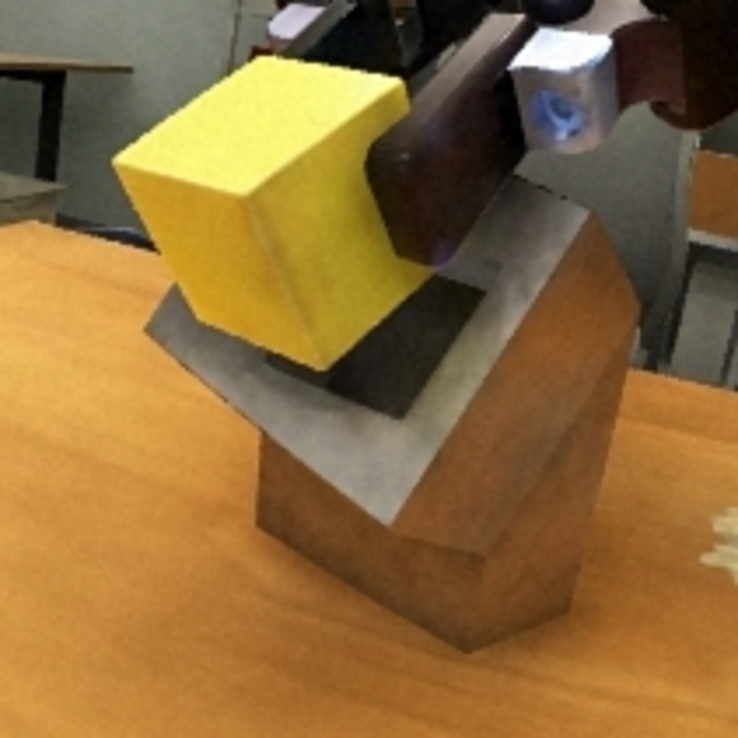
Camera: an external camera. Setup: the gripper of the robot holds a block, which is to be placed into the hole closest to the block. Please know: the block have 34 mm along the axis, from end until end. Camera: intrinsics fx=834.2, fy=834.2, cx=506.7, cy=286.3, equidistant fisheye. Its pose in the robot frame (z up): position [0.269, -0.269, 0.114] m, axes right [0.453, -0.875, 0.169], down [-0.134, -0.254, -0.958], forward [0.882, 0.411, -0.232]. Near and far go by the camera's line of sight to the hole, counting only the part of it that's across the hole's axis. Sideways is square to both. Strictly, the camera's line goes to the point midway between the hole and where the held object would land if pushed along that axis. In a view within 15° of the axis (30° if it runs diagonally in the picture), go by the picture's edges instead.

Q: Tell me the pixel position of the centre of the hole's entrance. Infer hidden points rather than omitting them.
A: (377,316)
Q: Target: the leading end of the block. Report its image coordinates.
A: (320,292)
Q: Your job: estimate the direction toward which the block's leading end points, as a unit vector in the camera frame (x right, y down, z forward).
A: [0.14, 0.70, 0.70]
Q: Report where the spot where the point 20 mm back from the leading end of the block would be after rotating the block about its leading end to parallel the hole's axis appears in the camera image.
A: (251,240)
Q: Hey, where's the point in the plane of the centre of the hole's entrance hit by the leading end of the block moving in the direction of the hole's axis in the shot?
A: (342,308)
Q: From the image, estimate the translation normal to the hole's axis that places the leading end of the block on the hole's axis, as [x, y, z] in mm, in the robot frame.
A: [0.4, -6.8, 0.6]
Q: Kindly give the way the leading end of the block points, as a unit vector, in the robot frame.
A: [0.59, -0.01, -0.81]
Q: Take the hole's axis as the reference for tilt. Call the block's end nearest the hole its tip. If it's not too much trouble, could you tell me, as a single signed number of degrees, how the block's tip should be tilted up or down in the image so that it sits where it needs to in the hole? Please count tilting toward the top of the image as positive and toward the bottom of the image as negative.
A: +22°
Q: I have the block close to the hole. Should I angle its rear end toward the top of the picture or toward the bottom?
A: Bottom
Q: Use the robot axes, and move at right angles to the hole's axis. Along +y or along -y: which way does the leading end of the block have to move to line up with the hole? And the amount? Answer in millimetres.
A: 6.8 mm -y
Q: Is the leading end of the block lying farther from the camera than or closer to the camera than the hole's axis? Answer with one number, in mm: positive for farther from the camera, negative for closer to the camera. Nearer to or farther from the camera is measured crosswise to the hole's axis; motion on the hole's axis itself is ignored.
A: 6.4
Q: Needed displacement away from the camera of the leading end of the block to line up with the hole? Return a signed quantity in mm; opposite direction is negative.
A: -6.4
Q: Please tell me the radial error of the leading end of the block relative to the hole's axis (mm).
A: 6.9
